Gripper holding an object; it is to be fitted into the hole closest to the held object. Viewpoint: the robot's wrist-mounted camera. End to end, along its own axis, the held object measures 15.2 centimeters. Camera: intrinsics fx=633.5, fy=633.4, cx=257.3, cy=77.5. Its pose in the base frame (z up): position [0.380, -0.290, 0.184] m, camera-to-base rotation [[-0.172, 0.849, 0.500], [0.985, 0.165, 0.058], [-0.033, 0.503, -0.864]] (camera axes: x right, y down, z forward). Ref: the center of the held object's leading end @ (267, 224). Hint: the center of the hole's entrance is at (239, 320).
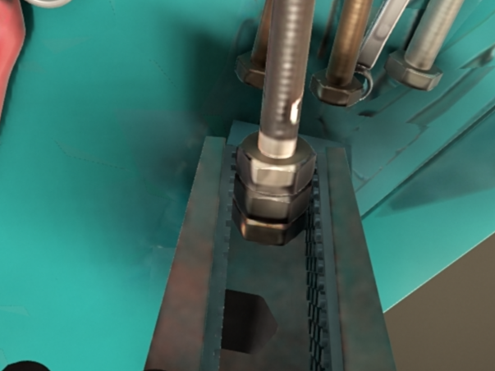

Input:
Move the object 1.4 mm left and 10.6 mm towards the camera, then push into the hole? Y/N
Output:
No. Tilt the object's tail end 6° right and 3° towards the camera, pivoting on its leading end. Then make that move, and slide it straight in.

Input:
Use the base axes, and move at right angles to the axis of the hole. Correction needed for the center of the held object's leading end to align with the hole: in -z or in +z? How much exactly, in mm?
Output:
10.3 mm +z

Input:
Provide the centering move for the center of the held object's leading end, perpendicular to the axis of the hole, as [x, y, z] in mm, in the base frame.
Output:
[0.0, -2.9, 10.3]

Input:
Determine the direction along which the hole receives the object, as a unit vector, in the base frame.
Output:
[1.00, 0.00, 0.00]

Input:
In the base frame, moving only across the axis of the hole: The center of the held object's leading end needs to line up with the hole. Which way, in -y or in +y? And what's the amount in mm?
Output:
2.9 mm -y

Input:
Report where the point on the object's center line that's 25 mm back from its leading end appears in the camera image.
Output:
(277, 139)

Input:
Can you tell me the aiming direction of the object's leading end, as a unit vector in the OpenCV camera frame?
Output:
[-0.09, 0.89, 0.44]

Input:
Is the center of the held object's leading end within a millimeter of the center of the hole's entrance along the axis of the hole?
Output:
no

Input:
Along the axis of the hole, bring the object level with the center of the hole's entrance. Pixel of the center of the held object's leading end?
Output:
(251, 289)

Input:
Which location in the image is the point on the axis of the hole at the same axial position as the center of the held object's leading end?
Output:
(255, 252)
